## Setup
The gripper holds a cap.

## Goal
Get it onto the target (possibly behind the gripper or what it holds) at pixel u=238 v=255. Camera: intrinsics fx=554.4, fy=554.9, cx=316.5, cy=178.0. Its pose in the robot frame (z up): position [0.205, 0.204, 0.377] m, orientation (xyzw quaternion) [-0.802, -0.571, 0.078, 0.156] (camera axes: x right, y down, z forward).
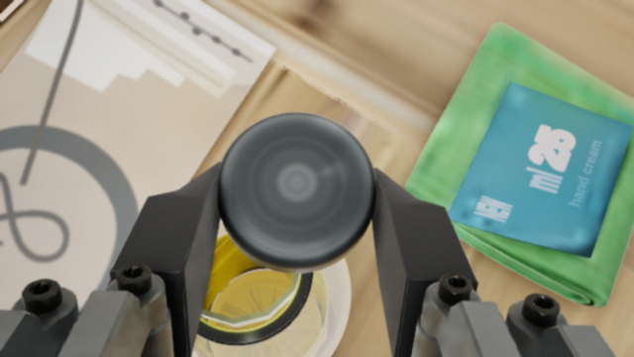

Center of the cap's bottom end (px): (296, 196)
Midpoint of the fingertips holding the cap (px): (298, 173)
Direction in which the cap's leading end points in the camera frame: [-0.05, 0.29, 0.96]
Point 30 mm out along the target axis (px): (226, 225)

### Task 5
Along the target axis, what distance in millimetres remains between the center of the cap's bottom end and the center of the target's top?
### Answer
Unclear from nearly end-on: roughly 0 to 13 mm. A side view would settle it.
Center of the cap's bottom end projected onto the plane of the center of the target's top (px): (296, 202)
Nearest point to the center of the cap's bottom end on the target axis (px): (236, 250)

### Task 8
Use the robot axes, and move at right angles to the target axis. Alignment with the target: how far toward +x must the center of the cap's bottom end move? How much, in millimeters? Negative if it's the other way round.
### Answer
8.8

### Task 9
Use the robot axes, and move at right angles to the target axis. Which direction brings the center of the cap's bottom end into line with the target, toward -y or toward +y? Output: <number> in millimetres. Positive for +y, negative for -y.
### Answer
-19.3

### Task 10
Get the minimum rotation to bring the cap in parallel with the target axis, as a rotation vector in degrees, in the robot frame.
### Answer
[-1, -3, 0]

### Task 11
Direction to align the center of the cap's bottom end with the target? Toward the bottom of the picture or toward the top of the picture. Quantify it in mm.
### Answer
14.8 mm down

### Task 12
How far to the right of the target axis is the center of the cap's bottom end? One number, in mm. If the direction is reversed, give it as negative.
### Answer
15.2

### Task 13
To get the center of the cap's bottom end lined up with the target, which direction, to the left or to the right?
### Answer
Left

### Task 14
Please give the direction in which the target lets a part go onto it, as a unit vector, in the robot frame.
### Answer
[0.00, 0.00, -1.00]

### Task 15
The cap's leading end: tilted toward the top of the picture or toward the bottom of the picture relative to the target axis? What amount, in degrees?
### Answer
3° up

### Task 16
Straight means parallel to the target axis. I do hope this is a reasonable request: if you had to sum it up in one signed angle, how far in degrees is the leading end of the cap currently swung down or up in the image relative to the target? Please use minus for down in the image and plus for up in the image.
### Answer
+3°
